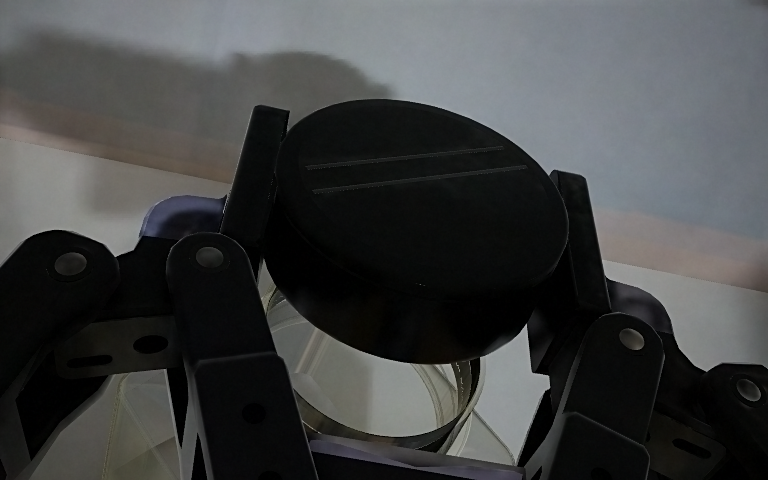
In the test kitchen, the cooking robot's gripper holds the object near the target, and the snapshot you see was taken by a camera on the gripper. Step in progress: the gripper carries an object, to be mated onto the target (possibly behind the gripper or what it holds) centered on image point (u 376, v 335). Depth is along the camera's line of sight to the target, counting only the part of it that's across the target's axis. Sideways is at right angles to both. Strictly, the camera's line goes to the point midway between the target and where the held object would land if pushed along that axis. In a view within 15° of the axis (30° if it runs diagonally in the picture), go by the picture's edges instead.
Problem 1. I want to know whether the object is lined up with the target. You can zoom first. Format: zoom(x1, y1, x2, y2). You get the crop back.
zoom(180, 60, 600, 480)
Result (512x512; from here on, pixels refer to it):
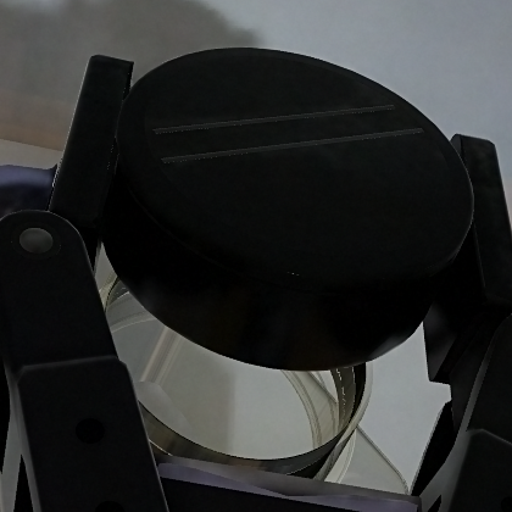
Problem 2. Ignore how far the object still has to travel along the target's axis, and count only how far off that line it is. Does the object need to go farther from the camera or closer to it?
Closer to the camera, by 6.4 mm.
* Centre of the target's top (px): x=240, y=335
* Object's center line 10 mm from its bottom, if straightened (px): x=291, y=197
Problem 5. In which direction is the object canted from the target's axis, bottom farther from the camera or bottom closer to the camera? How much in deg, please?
2° closer
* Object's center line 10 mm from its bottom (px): x=285, y=193
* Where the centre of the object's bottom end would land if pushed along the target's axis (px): x=237, y=302
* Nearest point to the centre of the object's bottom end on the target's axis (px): x=273, y=273
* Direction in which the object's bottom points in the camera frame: [-0.23, 0.74, 0.64]
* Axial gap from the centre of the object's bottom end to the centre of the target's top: 16.6 mm
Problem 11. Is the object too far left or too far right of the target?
left
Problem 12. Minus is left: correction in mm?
3.1 mm
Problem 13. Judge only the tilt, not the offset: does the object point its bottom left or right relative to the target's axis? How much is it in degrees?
7° right
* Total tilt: 7°
